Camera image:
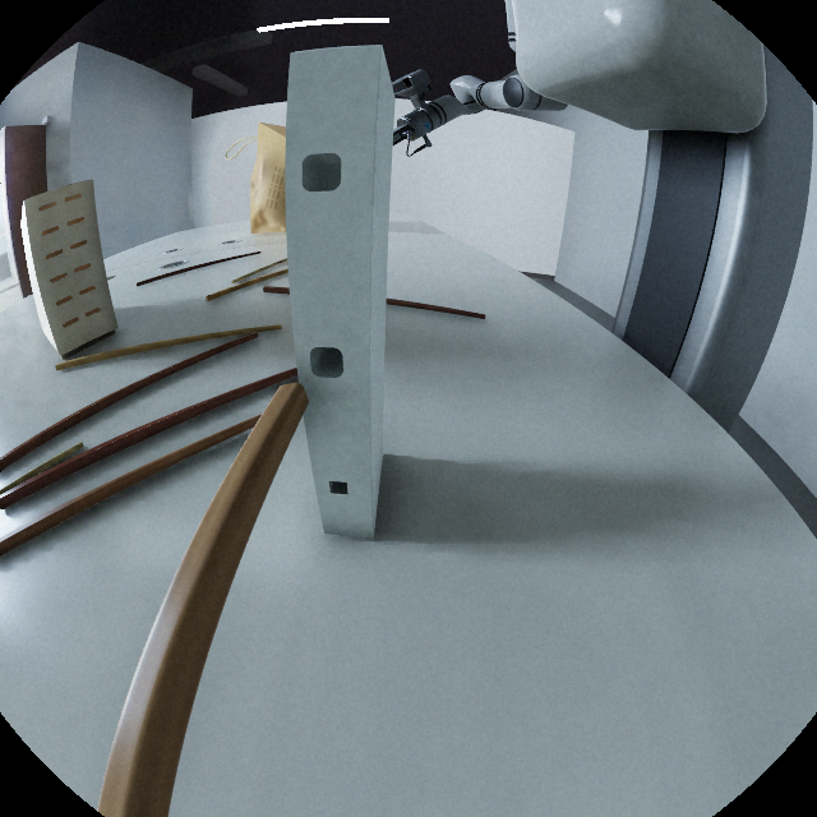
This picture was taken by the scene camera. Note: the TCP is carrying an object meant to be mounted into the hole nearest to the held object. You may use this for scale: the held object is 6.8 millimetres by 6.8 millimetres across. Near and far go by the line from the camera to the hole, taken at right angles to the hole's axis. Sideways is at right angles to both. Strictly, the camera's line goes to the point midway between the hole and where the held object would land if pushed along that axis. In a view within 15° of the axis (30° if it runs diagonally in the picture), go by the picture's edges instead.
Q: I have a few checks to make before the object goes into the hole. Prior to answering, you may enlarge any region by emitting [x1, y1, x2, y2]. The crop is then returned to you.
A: [240, 330, 410, 500]
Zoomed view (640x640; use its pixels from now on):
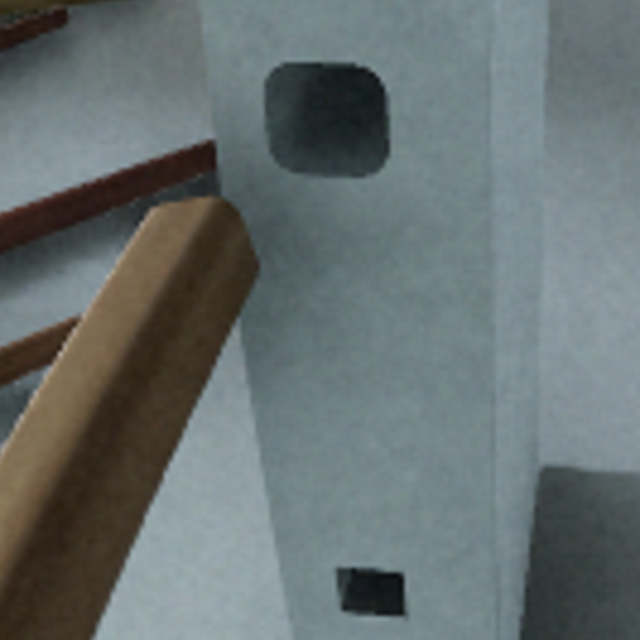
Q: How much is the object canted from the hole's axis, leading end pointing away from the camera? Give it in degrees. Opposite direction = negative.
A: +0.6
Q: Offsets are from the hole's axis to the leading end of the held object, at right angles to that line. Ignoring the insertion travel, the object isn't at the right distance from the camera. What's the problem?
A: It's too far from the camera.
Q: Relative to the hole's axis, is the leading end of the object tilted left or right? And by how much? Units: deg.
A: Right, 1.0°
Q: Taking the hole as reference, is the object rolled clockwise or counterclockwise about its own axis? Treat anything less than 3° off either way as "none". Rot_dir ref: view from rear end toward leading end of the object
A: Counterclockwise
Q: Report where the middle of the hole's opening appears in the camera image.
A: [326, 121]
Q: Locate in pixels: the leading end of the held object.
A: [205, 240]
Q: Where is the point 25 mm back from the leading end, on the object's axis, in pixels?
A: [62, 507]
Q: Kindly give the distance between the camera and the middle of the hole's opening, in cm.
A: 8.3 cm
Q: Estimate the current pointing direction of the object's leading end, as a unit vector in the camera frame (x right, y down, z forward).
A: [0.03, -0.55, 0.83]
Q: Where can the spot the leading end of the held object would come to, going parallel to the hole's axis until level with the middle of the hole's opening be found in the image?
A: [222, 208]
